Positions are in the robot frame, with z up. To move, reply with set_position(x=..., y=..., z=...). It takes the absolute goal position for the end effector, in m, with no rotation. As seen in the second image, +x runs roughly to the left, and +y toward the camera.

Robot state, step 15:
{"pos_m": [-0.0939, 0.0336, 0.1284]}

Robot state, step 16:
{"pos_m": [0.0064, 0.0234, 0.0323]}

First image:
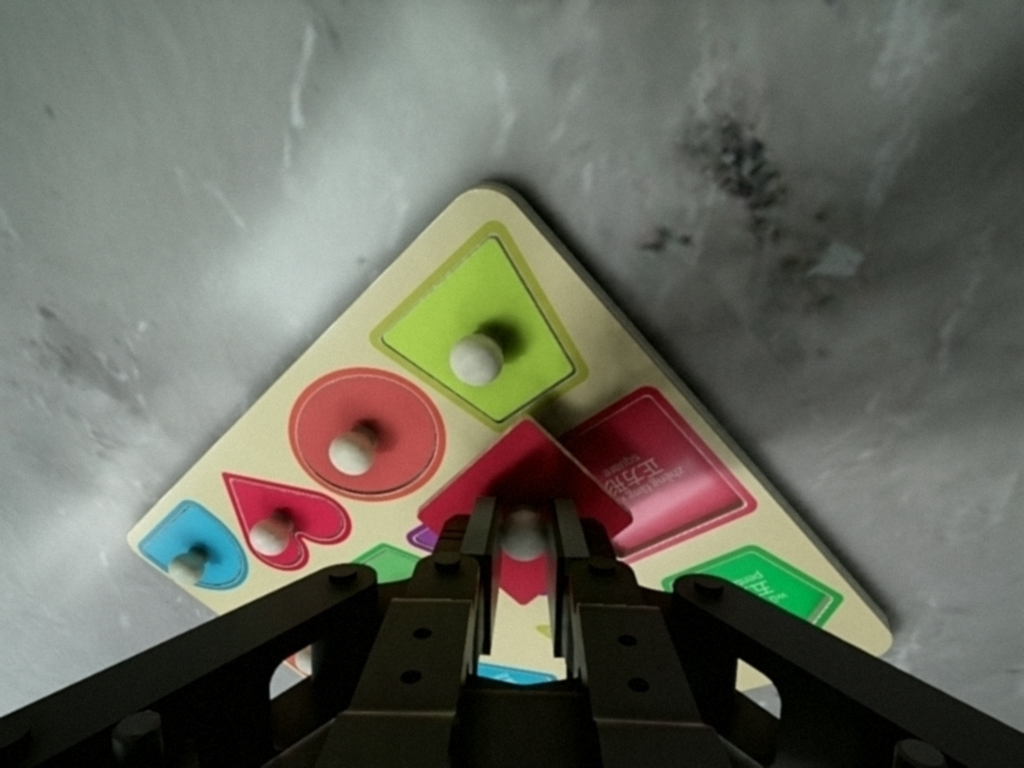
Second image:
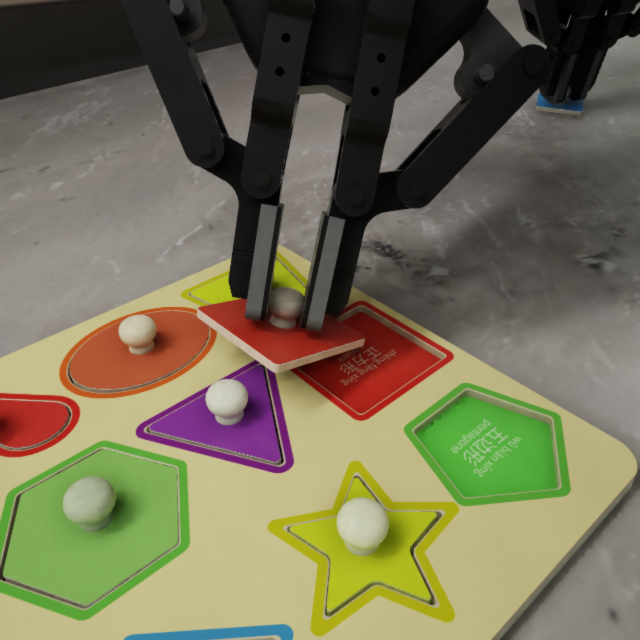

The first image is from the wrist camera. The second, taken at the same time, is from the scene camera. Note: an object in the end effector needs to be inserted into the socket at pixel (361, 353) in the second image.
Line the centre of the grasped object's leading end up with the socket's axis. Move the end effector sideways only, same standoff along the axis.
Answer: set_position(x=-0.0216, y=0.0208, z=0.0323)
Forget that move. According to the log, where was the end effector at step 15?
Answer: [-0.0939, 0.0336, 0.1284]
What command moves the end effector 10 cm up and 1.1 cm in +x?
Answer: set_position(x=0.0174, y=0.0234, z=0.1323)
